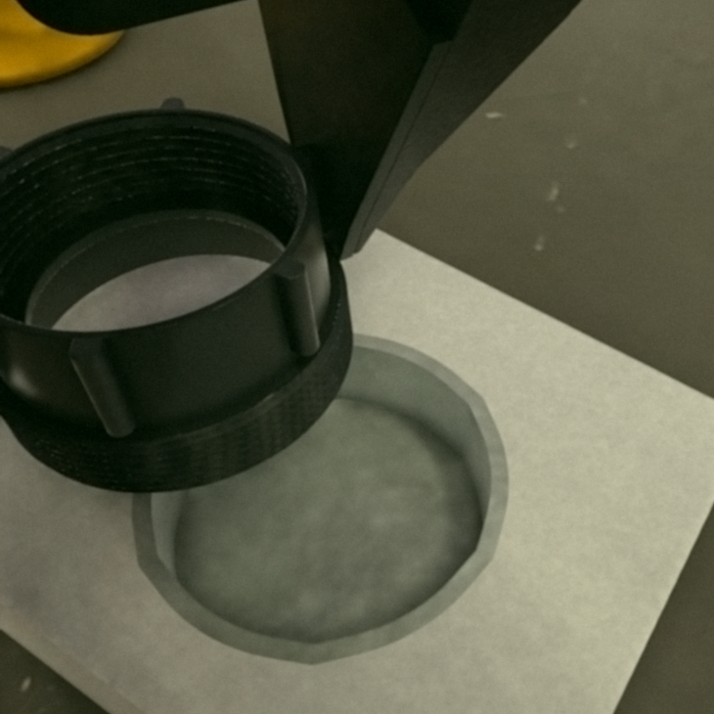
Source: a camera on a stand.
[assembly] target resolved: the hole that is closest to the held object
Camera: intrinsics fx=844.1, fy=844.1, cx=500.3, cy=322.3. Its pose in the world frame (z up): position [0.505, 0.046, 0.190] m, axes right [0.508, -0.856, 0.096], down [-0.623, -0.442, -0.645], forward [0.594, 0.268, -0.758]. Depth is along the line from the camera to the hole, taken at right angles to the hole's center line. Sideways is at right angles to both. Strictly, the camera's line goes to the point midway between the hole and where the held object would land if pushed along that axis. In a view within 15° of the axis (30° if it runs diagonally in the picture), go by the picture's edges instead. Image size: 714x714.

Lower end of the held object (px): [188, 354]
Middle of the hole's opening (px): [326, 474]
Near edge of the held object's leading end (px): [209, 488]
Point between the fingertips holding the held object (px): [138, 242]
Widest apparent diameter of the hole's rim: 346 px
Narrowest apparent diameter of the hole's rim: 291 px
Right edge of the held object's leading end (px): [350, 317]
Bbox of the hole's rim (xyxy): [151, 342, 491, 644]
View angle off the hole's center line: 30°
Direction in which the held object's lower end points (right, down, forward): [-0.04, 0.68, 0.73]
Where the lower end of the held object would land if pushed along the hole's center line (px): [203, 403]
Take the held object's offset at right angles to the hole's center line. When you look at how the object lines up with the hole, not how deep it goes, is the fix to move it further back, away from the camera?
No
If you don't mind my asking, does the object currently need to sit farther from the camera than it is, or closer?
closer
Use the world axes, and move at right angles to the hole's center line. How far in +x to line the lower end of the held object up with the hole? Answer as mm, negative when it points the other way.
0.7
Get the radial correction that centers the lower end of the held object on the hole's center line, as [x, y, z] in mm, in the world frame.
[0.7, -27.7, 0.0]
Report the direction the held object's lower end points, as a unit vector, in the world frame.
[-0.01, -0.07, -1.00]
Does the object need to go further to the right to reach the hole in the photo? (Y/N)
Y
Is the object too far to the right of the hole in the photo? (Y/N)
N
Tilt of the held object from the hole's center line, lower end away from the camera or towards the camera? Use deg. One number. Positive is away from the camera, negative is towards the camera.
-4
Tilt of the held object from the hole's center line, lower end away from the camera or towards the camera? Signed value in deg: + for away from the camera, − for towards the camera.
-4
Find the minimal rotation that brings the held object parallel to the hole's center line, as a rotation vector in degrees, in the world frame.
[4, -1, 0]
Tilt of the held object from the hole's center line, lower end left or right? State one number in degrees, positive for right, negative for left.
2
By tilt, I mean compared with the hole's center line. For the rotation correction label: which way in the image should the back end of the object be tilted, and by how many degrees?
Right, 2°
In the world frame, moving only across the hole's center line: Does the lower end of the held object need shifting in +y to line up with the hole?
No
